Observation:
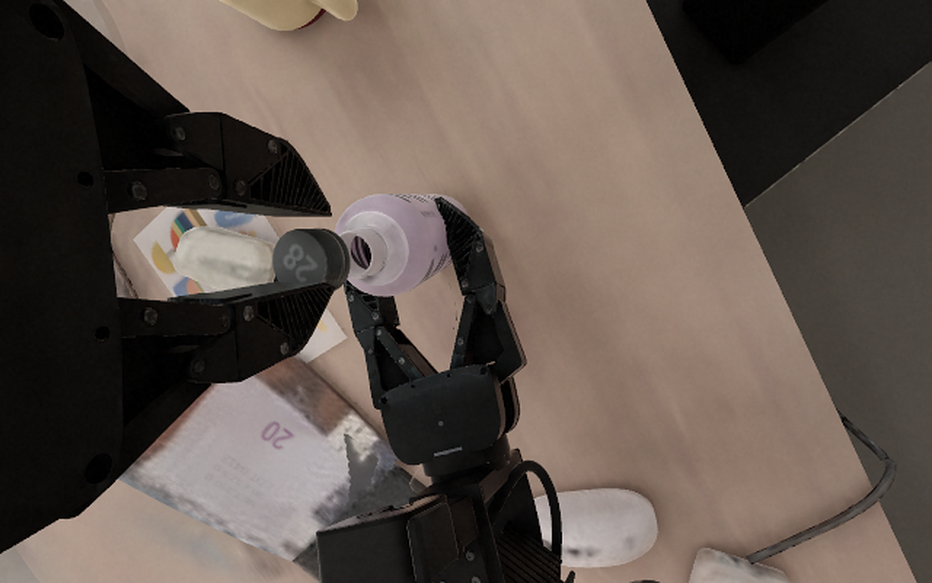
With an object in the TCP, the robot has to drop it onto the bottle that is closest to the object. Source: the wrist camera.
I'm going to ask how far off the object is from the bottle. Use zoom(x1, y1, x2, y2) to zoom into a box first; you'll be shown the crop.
zoom(240, 170, 390, 320)
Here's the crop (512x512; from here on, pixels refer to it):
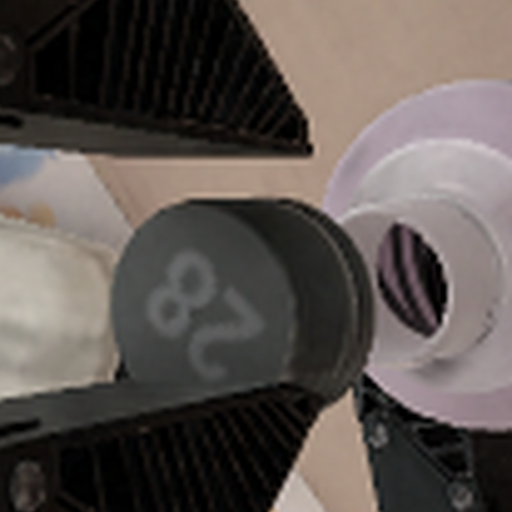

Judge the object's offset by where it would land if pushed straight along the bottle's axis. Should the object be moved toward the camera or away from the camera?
toward the camera

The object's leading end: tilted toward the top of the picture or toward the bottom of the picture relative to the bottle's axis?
down

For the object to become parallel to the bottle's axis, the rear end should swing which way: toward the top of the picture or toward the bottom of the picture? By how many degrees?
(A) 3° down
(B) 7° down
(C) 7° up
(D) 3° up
B

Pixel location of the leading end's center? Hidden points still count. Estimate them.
(282, 309)

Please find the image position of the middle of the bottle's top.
(381, 289)

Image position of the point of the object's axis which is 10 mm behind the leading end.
(235, 312)

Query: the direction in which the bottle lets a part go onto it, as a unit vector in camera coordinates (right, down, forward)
[0.21, -0.22, 0.95]

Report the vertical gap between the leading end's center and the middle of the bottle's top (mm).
20.5

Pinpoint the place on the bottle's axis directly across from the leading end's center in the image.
(312, 309)

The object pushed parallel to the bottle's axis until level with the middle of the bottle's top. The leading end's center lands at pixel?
(354, 289)

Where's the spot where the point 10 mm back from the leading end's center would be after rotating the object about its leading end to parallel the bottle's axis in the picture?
(242, 320)
